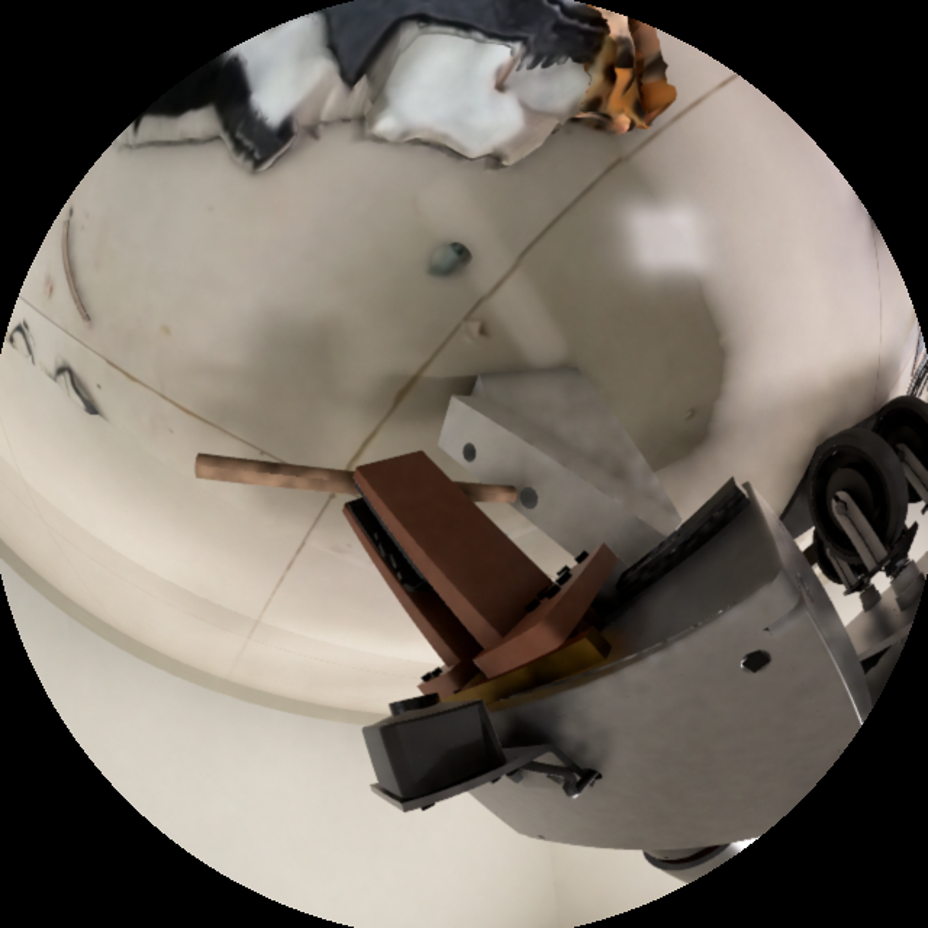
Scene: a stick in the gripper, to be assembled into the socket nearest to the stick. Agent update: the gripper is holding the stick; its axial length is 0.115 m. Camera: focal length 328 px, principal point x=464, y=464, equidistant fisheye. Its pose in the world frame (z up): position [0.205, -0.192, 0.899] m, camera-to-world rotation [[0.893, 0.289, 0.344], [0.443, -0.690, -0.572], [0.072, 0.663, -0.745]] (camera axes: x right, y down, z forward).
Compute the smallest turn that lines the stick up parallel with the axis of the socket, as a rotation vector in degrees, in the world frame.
[0, 15, -1]

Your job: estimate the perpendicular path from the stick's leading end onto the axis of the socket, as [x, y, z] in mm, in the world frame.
[2.9, 3.6, 5.1]

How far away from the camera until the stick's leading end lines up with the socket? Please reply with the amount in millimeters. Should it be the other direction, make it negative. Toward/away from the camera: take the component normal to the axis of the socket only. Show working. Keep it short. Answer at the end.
Leading end at x=511, y=493, socket at x=529, y=498
Gap along the axis ≈ 2.8 mm
Pushed straight in, it lands at x=516, y=492
Its miss has a component of 11.3 px away from the camera
Scale that way ≈ 1.88 px/mm
Offset = 11.3 / 1.88 = 6.0 mm
Answer: -6.0

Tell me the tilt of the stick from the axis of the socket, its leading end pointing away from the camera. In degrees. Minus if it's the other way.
-8

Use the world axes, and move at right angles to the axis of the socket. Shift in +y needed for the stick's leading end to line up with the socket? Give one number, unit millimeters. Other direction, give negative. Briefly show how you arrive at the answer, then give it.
Move down in the image ≈ 3.3 mm, along [0.43, -0.49, 0.76]
Move away from the camera ≈ -6.0 mm, along [-0.24, -0.87, -0.42]
y: 3.3 × -0.49 + -6.0 × -0.87 = 3.6 mm
Answer: 3.6

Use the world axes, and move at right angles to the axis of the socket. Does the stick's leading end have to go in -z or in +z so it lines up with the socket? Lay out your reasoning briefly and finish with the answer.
Move down in the image ≈ 3.3 mm, along [0.43, -0.49, 0.76]
Move away from the camera ≈ -6.0 mm, along [-0.24, -0.87, -0.42]
z: 3.3 × 0.76 + -6.0 × -0.42 = 5.0 mm
Answer: +z

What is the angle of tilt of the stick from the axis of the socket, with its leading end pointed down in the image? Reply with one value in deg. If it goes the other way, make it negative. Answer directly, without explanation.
13

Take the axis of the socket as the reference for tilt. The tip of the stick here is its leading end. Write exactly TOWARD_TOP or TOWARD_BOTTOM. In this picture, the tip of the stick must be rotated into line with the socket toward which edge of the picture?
TOWARD_TOP
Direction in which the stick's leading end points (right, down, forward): [0.85, 0.10, 0.52]
